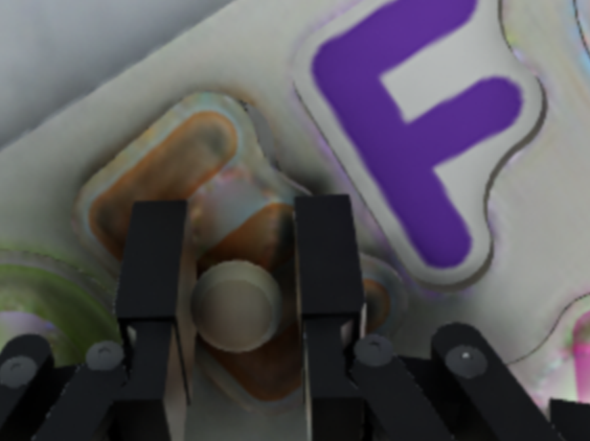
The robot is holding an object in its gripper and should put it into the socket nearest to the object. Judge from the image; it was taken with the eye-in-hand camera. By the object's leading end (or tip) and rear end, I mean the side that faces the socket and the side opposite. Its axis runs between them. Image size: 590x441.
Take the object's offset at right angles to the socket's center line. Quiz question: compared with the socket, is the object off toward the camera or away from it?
Toward it
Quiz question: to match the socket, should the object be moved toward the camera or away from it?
Away from it
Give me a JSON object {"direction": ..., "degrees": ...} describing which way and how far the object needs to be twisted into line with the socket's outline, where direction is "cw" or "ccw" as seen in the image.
{"direction": "cw", "degrees": 8}
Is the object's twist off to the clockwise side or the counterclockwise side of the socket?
counterclockwise
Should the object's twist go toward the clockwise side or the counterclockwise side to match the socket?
clockwise
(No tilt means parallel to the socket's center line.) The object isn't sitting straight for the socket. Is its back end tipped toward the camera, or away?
Toward
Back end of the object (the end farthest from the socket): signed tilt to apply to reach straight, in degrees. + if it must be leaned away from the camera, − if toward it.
7°
